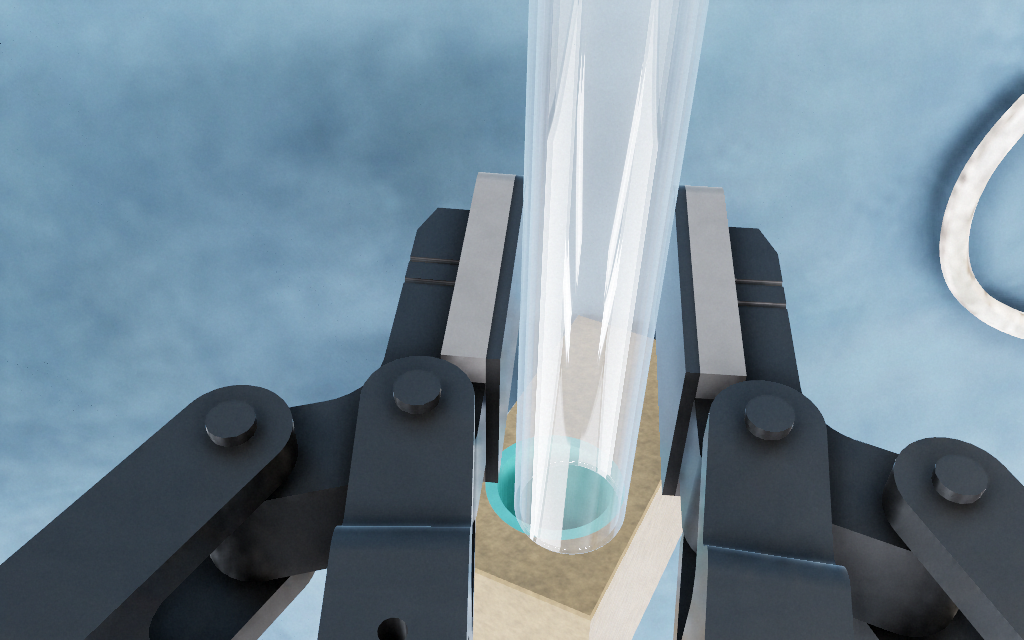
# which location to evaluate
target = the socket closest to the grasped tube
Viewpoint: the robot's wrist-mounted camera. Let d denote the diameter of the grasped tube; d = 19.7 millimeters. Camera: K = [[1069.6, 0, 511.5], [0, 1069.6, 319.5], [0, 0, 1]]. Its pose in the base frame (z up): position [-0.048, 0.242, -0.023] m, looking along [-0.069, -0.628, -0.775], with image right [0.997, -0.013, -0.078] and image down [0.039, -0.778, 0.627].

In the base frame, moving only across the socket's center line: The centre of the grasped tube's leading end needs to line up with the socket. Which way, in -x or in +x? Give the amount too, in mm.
-x, 2.8 mm

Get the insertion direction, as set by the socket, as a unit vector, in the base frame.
[-0.03, -1.00, 0.00]

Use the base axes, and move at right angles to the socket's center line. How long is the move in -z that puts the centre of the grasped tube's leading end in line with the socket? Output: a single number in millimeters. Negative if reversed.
+6.4

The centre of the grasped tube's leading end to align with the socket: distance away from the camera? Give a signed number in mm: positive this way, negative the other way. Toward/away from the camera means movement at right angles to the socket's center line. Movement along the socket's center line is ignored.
+6.4

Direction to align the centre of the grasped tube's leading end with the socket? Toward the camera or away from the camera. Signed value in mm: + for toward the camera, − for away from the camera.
-6.4

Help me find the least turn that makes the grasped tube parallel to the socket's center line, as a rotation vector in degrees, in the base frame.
[-7, 0, 0]

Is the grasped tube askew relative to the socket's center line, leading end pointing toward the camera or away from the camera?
Away

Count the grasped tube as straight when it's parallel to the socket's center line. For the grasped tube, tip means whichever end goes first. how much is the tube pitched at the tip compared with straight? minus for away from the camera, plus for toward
-7°

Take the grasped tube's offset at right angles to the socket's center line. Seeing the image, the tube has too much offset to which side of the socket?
The right

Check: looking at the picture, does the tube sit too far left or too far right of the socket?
Too far right
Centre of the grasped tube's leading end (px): (569, 506)
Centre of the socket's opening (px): (555, 484)
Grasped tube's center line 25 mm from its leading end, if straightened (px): (577, 404)
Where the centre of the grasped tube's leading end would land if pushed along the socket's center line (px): (569, 512)
